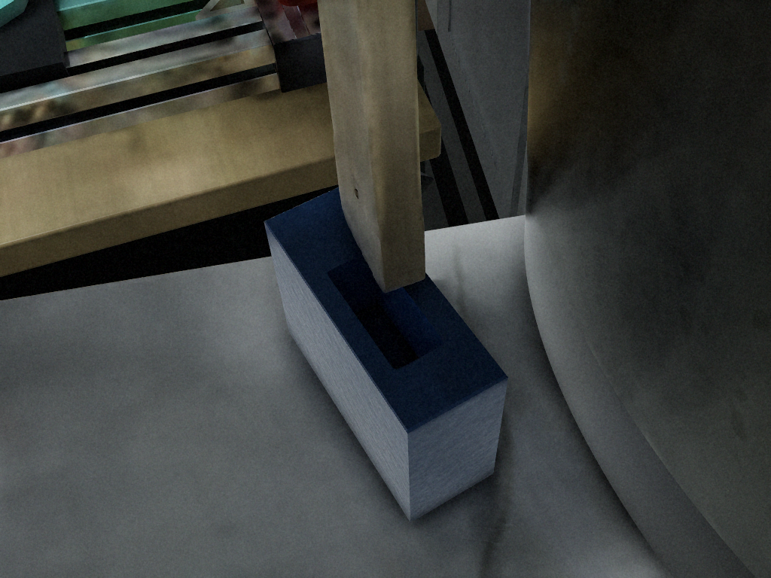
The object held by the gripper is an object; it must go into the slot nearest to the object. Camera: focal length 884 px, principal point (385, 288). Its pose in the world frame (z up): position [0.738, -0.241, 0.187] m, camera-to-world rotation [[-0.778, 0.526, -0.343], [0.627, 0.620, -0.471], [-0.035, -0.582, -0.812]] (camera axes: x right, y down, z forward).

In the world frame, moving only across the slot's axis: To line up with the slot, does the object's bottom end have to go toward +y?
Yes

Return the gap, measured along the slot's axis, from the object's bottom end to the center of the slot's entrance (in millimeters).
3.4

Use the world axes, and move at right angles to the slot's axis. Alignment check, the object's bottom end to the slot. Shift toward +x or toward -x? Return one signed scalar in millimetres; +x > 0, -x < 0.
7.1

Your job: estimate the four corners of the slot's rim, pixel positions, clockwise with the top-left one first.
(325, 272), (374, 248), (446, 343), (394, 370)

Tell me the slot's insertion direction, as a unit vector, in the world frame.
[0.00, 0.00, -1.00]

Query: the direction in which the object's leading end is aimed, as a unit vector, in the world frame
[0.01, 0.00, -1.00]

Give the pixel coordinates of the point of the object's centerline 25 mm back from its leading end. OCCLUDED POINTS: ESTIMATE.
(377, 162)

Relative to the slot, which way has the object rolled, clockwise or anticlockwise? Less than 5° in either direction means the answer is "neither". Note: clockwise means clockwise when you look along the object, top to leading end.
Clockwise

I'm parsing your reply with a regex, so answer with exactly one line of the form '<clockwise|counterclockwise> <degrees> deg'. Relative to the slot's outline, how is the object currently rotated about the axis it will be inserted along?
clockwise 9 deg

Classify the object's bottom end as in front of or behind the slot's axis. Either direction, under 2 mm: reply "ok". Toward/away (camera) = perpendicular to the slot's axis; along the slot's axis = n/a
Behind

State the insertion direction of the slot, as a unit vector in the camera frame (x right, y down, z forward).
[0.04, 0.58, 0.81]

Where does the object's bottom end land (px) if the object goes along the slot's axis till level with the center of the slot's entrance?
(383, 260)

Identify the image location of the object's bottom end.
(382, 250)

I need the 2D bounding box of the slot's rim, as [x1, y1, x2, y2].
[325, 248, 446, 370]

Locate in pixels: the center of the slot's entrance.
(383, 306)

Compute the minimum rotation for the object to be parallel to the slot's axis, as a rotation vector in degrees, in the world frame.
[0, 0, 0]

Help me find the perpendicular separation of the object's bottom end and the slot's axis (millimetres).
11.5
